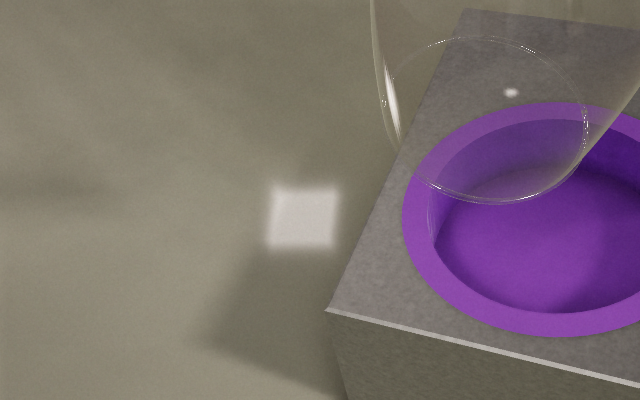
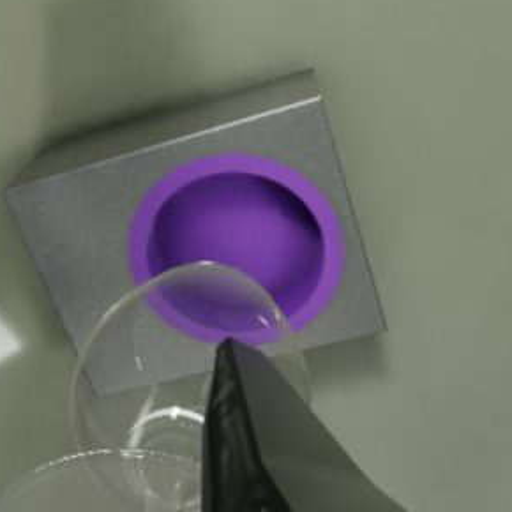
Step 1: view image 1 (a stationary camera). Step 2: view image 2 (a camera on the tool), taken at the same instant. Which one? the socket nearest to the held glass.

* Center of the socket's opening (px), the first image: [552, 208]
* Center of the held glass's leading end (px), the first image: [484, 117]
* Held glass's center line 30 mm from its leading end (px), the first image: [508, 28]
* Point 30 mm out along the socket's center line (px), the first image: [553, 111]
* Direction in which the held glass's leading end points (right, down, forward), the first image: [-0.03, 0.53, 0.85]
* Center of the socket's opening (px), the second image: [234, 255]
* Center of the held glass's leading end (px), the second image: [206, 335]
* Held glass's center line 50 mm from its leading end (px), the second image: [189, 407]
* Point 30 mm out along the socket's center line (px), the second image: [229, 306]
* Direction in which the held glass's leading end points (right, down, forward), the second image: [0.08, -0.11, 0.99]
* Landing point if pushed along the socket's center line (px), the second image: [208, 319]
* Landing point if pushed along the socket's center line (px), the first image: [485, 145]
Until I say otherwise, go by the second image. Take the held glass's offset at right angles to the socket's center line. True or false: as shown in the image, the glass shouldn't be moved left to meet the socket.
True
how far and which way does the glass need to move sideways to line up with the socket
6 mm right
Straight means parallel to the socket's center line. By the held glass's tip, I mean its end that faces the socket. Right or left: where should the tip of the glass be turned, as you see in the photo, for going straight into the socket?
left
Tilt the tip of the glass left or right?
Left
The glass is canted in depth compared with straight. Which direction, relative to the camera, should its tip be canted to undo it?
Toward the camera
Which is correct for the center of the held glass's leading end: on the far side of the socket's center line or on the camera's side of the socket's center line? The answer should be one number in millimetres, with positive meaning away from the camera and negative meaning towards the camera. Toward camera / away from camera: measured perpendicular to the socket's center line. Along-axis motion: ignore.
24
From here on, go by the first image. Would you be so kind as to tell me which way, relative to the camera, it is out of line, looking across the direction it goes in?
Away from the camera
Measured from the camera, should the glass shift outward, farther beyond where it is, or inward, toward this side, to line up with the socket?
Inward
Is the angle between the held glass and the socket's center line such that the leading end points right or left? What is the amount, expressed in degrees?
Left, 11.8°
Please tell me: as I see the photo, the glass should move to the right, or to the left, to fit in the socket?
To the right
